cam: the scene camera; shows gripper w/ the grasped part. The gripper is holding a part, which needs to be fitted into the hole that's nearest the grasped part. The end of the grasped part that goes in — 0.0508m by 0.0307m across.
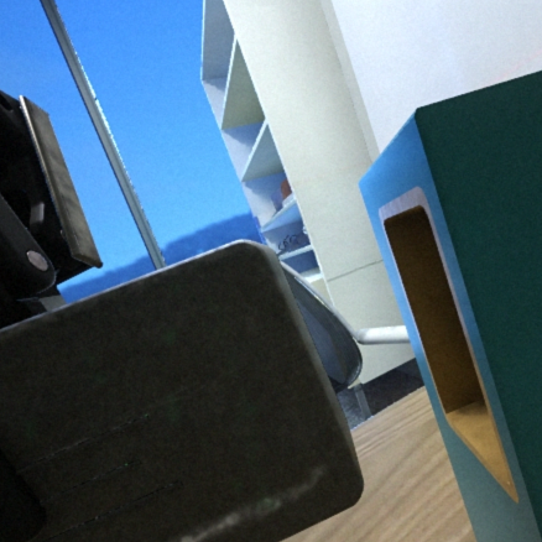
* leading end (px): (315, 353)
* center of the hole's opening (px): (437, 335)
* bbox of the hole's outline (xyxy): [381, 203, 512, 490]
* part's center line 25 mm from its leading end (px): (196, 403)
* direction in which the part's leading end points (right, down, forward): [0.92, -0.38, 0.13]
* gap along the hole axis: 2.59 cm
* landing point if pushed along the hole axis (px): (431, 309)

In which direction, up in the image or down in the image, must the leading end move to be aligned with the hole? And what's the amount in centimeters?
0.56 cm down

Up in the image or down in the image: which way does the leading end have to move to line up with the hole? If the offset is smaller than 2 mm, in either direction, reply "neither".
down

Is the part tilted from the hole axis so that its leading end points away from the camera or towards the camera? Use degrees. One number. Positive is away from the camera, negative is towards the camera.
-1

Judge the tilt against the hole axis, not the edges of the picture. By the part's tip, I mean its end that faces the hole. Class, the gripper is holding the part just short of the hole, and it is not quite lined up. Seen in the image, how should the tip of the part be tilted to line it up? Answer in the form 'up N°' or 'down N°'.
down 2°

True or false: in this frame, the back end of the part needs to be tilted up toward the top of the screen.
True

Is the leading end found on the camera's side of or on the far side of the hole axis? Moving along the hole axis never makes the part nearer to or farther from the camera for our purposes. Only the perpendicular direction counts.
camera's side

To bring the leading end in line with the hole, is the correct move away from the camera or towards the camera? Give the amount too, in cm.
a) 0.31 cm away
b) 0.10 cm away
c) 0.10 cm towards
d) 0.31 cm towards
a

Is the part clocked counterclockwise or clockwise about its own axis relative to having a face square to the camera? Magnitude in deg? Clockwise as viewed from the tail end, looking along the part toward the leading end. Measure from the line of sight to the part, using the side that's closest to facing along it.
13° clockwise

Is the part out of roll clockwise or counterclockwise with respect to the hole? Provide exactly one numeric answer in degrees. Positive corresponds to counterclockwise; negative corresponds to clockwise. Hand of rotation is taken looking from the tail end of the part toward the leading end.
1
